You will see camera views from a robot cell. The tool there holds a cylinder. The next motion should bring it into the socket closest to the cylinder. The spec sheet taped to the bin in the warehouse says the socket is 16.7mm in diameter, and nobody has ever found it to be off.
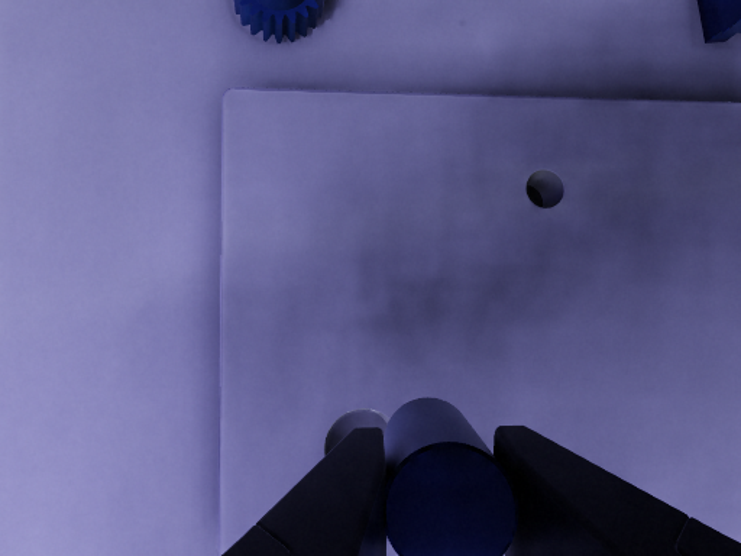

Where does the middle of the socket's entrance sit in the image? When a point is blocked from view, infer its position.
[363, 448]
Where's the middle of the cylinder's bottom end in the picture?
[427, 441]
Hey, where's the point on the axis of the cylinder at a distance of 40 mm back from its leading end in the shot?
[445, 492]
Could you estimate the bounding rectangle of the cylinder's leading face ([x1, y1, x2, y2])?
[384, 397, 471, 485]
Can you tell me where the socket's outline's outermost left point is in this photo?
[324, 449]
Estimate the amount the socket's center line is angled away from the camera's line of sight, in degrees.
8°
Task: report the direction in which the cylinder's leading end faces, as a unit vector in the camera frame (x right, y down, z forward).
[0.02, 0.05, 1.00]
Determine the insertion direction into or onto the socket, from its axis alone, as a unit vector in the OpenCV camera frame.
[-0.12, 0.13, 0.98]
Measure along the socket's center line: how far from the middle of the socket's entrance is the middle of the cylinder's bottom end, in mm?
Hard to tell when looking along the axis: roughly 24 to 42 mm. A look from the side would help.
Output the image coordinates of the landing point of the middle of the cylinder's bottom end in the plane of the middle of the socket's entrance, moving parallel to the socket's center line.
[402, 430]
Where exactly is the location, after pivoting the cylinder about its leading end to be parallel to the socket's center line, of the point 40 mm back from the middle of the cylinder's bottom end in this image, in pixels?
[488, 466]
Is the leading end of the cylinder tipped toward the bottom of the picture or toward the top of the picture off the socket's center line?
Up
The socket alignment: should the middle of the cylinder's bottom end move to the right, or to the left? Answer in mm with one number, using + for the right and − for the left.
-8.6
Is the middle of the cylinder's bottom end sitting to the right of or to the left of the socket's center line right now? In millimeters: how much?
Right, 8.6 mm
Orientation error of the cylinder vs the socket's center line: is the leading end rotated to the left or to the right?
Right
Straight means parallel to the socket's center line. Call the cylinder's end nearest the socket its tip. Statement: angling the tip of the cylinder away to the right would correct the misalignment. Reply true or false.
false
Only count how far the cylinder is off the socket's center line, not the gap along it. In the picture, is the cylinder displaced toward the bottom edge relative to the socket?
No
